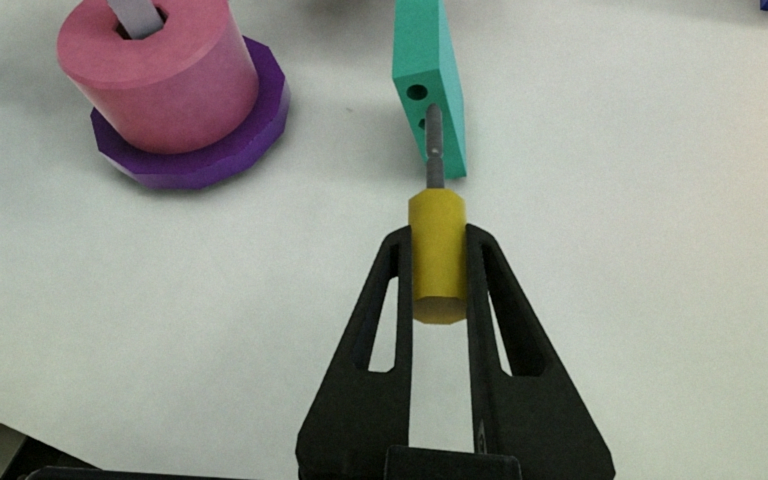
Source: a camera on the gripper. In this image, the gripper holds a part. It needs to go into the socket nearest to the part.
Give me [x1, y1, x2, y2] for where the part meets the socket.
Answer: [360, 60, 490, 190]
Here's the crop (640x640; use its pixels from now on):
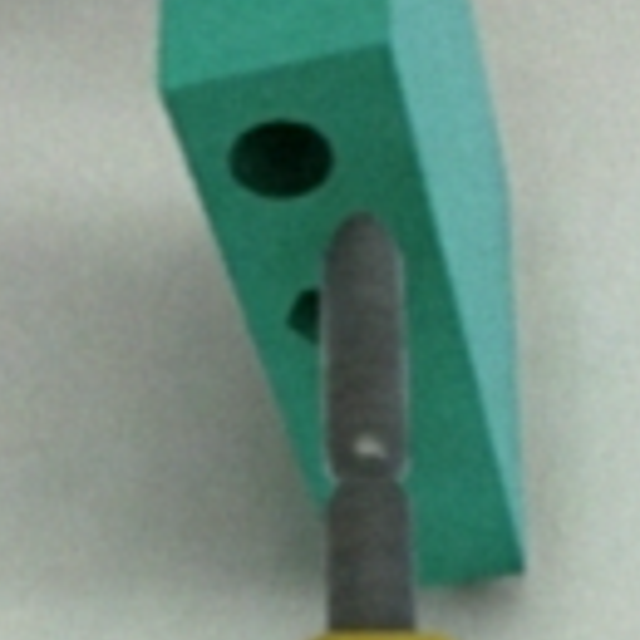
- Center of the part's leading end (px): (360, 227)
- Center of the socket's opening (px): (280, 160)
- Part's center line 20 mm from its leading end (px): (365, 413)
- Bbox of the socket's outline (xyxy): [228, 120, 333, 199]
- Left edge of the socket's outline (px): (227, 162)
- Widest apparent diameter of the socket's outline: 106 px
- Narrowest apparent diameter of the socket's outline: 79 px
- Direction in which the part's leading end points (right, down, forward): [0.05, -0.82, 0.57]
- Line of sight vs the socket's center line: 45°
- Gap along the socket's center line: 7 mm
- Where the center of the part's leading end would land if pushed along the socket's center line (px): (359, 156)
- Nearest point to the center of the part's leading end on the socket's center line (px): (279, 231)
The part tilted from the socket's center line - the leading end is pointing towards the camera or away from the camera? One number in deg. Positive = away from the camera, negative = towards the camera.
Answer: +8
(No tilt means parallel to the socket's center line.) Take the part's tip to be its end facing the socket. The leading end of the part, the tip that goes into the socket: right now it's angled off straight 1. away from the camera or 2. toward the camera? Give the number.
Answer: 1
